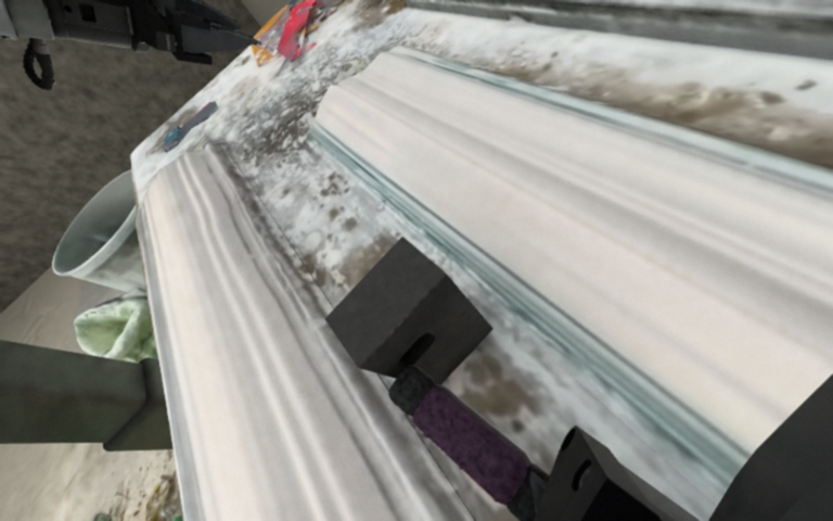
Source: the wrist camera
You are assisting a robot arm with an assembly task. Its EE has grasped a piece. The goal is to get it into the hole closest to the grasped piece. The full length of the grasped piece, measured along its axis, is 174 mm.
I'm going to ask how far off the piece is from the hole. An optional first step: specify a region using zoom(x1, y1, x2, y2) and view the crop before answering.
zoom(240, 251, 510, 521)
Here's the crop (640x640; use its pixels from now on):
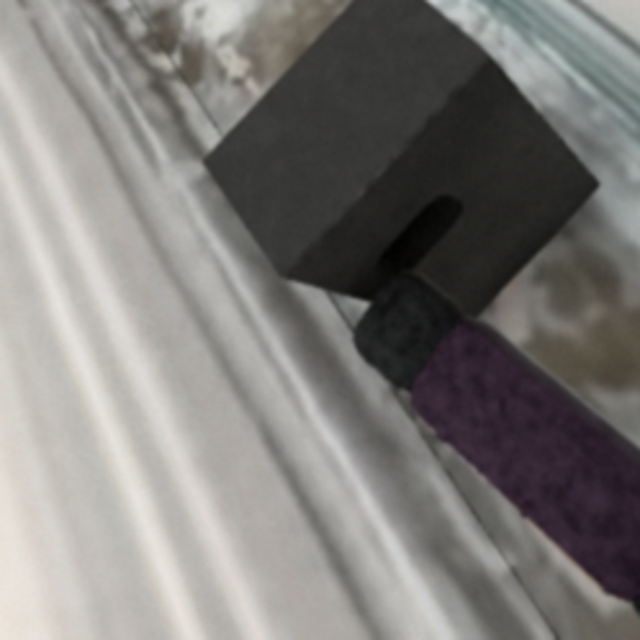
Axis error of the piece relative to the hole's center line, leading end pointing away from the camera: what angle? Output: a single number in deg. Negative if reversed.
-7.5
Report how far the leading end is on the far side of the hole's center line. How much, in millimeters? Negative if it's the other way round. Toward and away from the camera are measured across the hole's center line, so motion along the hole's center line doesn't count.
+3.0
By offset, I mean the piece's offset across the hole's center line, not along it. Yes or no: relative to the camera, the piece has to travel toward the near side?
Yes
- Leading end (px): (376, 301)
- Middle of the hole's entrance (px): (419, 238)
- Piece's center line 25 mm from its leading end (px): (480, 393)
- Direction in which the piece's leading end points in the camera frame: [-0.76, -0.49, 0.44]
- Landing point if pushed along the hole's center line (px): (369, 292)
